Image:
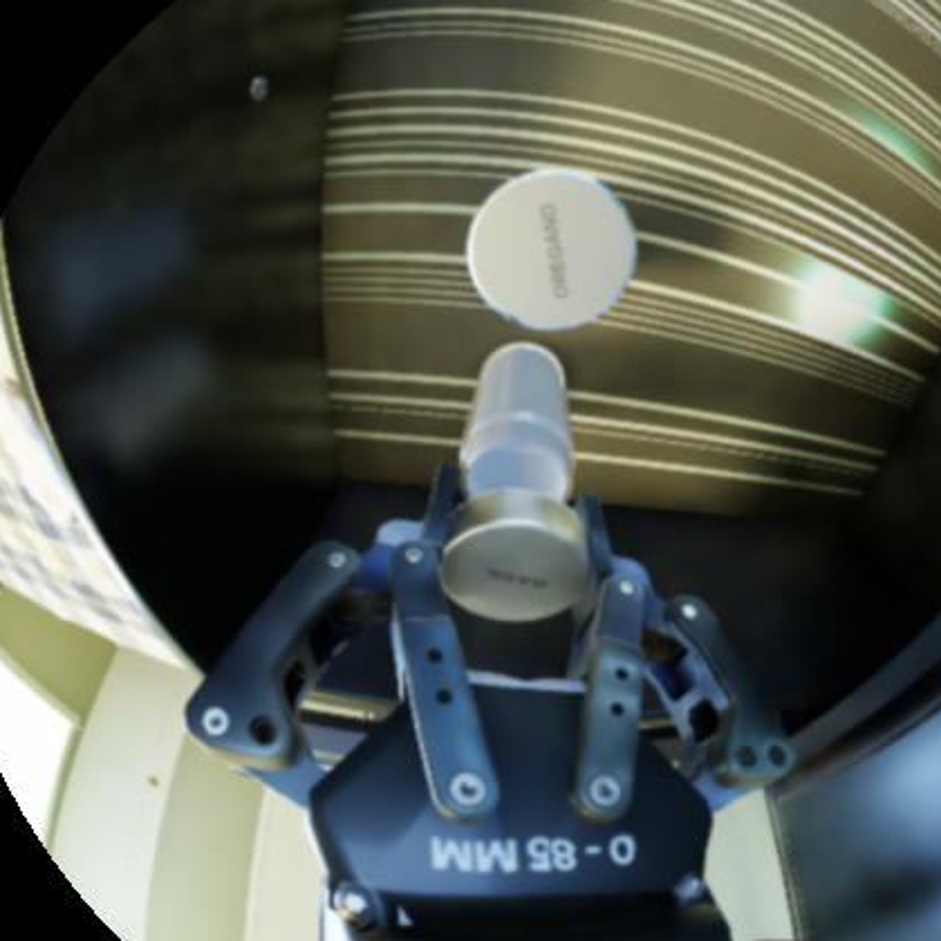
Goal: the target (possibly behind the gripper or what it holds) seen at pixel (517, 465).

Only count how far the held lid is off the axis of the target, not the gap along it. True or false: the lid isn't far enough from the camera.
False
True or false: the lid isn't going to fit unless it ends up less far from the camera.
True
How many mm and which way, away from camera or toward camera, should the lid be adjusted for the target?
3.1 mm toward the camera.
